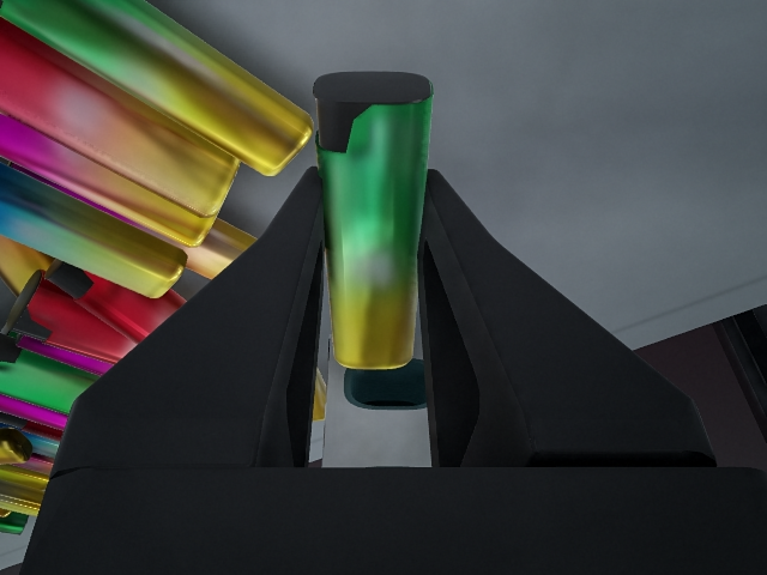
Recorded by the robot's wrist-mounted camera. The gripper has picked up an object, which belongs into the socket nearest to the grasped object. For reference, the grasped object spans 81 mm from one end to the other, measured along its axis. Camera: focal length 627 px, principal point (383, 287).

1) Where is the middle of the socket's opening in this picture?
(392, 383)

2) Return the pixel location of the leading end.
(373, 355)

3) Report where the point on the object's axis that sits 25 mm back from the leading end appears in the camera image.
(373, 295)

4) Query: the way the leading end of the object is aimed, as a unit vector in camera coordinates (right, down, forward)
[-0.01, 0.66, 0.75]

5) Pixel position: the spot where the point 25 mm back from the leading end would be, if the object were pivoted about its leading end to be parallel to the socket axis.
(374, 314)

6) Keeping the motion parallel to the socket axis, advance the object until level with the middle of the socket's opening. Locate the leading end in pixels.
(372, 375)

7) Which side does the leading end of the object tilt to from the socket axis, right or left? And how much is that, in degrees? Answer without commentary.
right, 1.8 degrees

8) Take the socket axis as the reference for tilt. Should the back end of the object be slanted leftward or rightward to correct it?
It should be slanted rightward.

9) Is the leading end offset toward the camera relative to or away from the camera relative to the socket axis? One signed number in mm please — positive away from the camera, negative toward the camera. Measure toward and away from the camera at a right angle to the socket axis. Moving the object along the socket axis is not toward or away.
2.0

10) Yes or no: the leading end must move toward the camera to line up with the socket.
yes

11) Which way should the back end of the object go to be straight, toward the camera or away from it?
Toward the camera, by 12.3°.

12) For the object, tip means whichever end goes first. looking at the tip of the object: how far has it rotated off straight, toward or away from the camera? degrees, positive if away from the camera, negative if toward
-12.3°

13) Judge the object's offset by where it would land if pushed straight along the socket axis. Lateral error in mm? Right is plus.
-5.9 mm

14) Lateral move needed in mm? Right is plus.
5.9 mm
